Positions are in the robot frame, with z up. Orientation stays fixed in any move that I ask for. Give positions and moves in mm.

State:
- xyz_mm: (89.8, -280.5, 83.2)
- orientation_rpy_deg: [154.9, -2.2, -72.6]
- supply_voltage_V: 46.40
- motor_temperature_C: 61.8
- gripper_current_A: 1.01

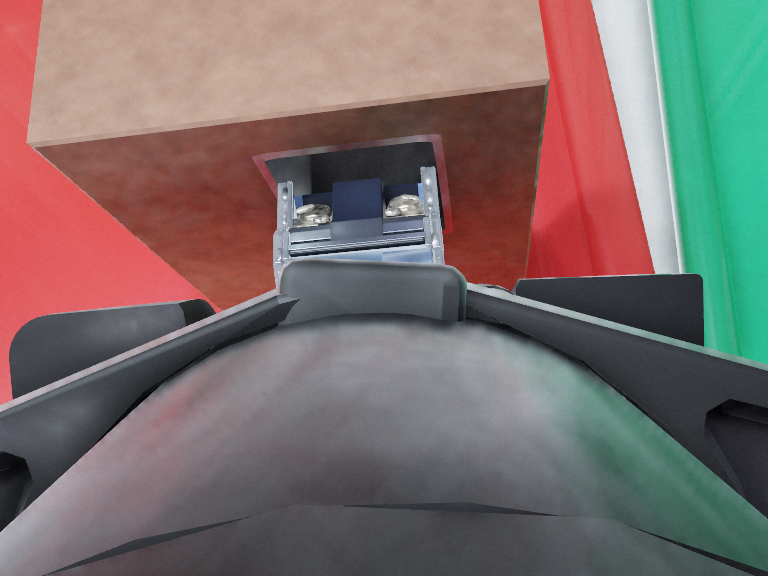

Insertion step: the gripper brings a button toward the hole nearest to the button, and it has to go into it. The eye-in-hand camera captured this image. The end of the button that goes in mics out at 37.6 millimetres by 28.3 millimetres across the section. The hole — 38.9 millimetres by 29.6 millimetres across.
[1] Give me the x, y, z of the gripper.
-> (89.8, -280.5, 83.2)
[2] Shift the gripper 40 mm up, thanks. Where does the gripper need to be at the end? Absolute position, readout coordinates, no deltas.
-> (89.8, -280.5, 123.2)
